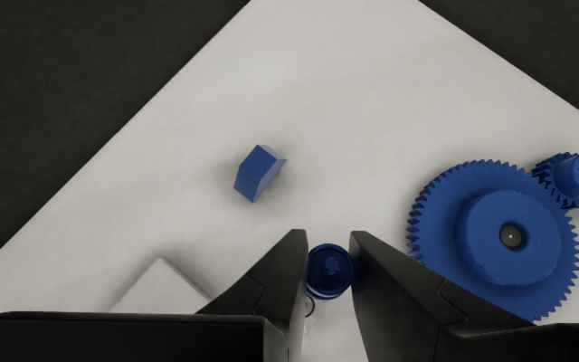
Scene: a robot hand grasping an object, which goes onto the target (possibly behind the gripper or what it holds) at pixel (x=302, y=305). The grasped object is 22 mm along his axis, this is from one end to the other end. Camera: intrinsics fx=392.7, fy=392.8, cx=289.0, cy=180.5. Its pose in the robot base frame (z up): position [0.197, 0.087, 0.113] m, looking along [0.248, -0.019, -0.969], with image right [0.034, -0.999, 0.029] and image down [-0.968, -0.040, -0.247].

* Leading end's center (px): (323, 275)
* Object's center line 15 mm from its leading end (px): (329, 268)
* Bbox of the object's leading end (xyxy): [299, 251, 348, 301]
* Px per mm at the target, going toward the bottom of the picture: 3.1
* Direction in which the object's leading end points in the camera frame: [-0.02, 0.34, 0.94]
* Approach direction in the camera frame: [-0.03, 0.25, 0.97]
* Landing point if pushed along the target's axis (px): (317, 276)
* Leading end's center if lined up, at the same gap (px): (306, 309)
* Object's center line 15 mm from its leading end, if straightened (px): (330, 274)
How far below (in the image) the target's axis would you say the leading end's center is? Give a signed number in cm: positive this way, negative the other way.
-0.94
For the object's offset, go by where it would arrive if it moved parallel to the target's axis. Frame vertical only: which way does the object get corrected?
Toward the bottom
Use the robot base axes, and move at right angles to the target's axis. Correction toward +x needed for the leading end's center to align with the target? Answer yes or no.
No
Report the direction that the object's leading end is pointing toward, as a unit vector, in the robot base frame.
[-0.10, -0.01, -0.99]
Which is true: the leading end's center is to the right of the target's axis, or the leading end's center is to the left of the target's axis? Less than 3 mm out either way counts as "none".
Right
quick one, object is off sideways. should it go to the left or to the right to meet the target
to the left
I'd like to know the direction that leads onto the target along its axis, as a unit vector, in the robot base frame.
[0.00, 0.00, -1.00]
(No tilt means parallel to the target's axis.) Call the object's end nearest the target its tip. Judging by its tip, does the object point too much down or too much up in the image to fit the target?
down
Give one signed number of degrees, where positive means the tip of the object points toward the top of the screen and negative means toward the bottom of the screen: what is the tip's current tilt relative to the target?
-6
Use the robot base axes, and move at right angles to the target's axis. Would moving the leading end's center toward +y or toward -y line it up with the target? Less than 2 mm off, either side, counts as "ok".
+y
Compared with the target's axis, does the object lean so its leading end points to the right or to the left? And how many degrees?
1° right
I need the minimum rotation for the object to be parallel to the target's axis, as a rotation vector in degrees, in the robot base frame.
[1, -6, 0]
